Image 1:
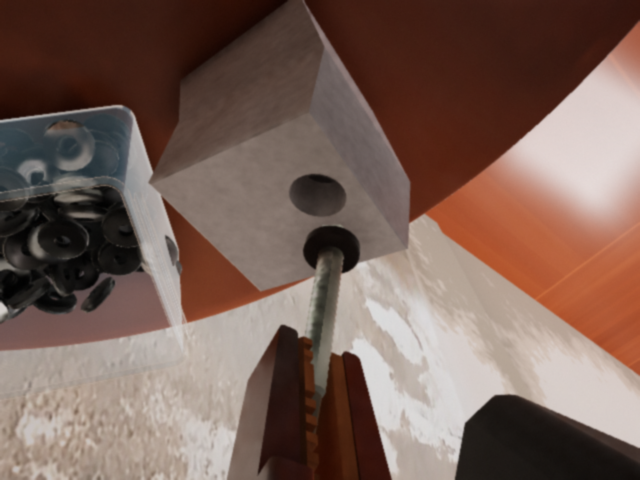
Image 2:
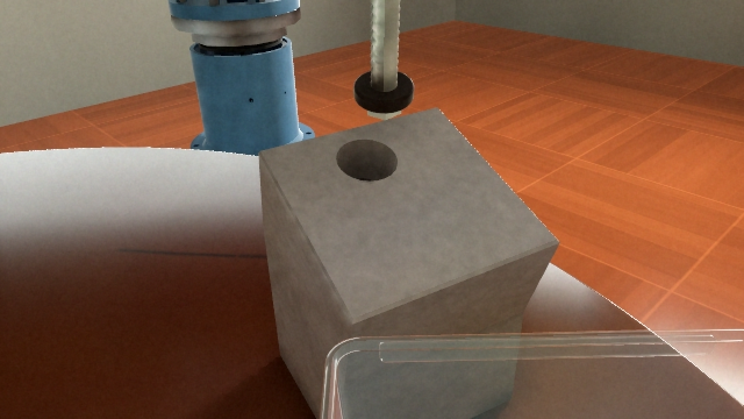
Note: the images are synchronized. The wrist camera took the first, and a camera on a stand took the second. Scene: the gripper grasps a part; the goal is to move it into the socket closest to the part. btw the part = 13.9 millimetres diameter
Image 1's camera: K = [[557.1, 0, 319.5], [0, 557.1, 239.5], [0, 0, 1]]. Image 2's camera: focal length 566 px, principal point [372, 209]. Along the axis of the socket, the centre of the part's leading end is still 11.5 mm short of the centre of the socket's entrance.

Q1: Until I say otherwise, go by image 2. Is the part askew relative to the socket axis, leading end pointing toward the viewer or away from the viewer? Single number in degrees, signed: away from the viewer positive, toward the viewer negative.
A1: -1
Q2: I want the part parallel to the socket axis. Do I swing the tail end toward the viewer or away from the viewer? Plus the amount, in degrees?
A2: toward, 1 deg
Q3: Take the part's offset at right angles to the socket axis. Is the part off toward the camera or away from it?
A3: away
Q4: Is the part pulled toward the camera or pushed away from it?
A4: pushed
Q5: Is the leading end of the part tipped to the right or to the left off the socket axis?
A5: right
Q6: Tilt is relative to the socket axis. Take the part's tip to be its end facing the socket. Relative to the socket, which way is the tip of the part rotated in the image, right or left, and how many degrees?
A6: Right, 6 degrees
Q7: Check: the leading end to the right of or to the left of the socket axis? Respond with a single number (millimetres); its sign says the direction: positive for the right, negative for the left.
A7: 2.4
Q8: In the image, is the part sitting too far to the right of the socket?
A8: Yes
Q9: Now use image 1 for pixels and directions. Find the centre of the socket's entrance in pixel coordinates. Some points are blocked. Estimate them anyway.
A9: [317, 196]
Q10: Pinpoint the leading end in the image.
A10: [333, 236]
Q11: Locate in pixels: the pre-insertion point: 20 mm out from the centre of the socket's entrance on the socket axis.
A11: [306, 253]
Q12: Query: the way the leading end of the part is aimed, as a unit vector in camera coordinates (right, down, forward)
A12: [0.12, -0.67, 0.73]
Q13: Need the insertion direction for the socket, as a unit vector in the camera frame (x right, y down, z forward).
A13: [0.13, -0.74, 0.66]
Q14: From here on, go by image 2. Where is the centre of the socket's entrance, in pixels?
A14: [367, 159]
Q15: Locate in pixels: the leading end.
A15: [383, 109]
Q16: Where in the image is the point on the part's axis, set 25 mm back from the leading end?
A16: [385, 9]
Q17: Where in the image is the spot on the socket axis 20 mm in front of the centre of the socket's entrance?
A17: [375, 92]
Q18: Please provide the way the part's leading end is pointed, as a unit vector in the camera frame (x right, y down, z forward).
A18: [0.00, 0.70, 0.72]
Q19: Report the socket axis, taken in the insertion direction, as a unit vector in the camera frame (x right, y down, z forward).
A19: [-0.10, 0.68, 0.73]
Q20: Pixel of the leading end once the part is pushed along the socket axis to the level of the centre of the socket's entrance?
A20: [378, 145]
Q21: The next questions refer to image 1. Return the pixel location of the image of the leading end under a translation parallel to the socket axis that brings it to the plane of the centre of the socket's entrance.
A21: [338, 204]
